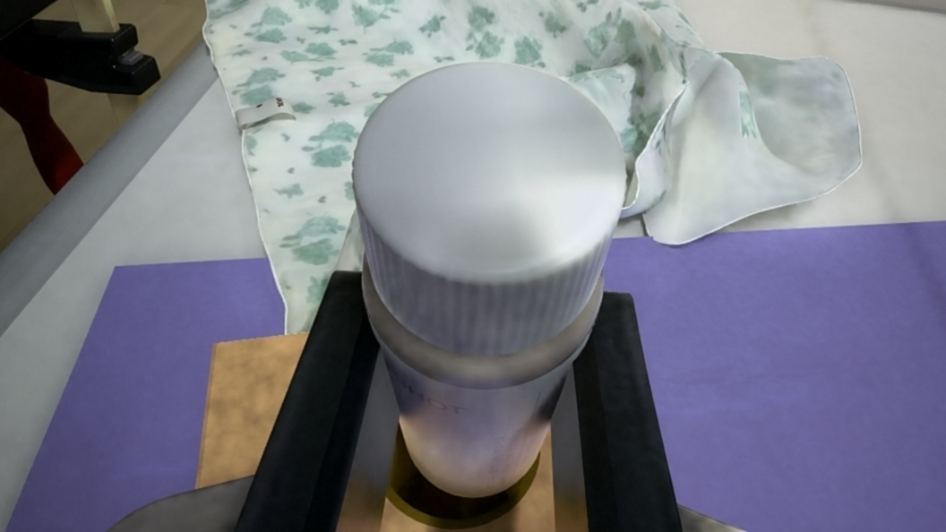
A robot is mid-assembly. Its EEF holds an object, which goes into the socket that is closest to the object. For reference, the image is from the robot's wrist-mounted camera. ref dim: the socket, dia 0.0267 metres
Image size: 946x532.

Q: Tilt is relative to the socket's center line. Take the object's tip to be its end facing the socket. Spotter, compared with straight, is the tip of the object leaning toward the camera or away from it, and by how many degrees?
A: Away from the camera, 14°
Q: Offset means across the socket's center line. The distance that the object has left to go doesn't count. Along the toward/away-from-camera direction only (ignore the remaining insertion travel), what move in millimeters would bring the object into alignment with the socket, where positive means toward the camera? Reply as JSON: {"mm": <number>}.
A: {"mm": 2}
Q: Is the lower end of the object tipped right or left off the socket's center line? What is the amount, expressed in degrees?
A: Right, 1°
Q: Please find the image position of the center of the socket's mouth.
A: (456, 441)
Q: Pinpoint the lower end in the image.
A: (473, 426)
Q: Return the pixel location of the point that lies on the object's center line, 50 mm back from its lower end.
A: (481, 308)
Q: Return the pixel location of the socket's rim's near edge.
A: (449, 519)
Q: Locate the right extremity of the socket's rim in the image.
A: (531, 446)
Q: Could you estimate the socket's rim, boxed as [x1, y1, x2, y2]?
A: [379, 375, 531, 519]
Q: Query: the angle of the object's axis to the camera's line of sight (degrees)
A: 14°
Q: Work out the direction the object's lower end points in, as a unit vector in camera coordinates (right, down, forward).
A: [-0.04, 0.54, 0.84]
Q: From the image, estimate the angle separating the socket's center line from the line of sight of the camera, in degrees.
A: 28°
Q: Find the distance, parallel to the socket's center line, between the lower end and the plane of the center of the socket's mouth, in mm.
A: 3 mm
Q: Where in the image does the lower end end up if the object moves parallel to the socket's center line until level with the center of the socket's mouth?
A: (473, 434)
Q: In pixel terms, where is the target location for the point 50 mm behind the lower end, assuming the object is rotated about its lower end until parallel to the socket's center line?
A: (492, 221)
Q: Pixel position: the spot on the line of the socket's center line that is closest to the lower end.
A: (456, 434)
